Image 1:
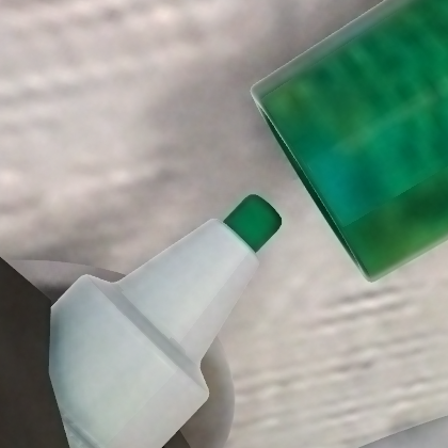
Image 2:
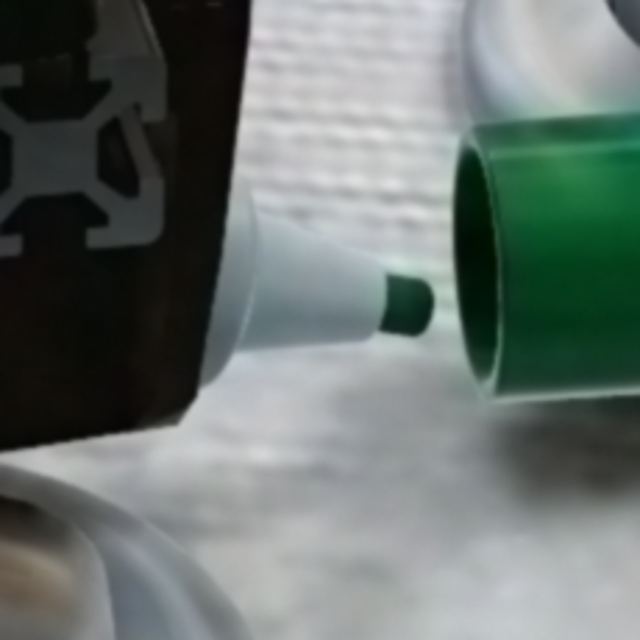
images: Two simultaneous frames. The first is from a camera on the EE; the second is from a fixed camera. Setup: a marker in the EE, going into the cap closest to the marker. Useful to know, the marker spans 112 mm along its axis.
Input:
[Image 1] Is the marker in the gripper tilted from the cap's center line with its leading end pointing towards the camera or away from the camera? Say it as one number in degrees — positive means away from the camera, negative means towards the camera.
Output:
9.4
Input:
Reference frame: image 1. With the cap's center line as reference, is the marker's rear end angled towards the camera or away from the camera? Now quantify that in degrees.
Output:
towards, 9.4 degrees
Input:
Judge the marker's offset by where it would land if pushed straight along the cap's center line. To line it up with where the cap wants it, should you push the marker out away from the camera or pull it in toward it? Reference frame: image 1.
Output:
Pull in
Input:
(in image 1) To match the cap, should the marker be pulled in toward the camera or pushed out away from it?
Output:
Pulled in
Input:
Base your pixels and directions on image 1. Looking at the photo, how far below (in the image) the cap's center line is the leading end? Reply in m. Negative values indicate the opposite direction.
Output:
-0.0003
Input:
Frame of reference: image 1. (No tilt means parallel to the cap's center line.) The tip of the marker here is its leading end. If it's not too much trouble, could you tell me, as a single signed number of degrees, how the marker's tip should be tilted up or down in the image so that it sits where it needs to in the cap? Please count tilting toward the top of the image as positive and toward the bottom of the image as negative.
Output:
-14.9°
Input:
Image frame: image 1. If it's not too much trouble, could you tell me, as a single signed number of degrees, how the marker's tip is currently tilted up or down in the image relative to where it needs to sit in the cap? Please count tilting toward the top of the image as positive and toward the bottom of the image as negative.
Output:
+14.9°
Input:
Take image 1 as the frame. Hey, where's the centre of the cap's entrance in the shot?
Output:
(308,186)
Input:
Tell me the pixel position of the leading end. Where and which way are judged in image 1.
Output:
(269,206)
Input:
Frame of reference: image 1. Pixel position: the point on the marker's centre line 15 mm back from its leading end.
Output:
(135,345)
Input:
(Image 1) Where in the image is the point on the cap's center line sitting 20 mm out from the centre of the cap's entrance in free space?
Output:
(85,322)
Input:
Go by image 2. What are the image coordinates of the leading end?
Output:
(426,309)
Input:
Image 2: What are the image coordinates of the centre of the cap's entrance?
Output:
(476,263)
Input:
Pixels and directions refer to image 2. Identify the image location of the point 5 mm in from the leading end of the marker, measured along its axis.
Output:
(350,297)
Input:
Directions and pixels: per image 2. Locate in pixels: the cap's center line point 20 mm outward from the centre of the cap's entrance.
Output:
(146,285)
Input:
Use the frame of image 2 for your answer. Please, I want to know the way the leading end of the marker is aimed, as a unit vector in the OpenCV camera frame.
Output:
[0.90, 0.14, 0.42]
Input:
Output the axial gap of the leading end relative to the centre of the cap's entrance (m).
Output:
0.0032 m
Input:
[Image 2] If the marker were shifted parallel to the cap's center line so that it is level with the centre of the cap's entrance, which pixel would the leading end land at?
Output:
(479,305)
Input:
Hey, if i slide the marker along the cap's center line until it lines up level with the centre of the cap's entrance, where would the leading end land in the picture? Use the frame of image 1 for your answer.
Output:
(305,184)
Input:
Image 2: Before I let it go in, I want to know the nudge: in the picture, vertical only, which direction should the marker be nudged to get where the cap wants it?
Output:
Up
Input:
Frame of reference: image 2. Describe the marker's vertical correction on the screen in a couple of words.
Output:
Move it up
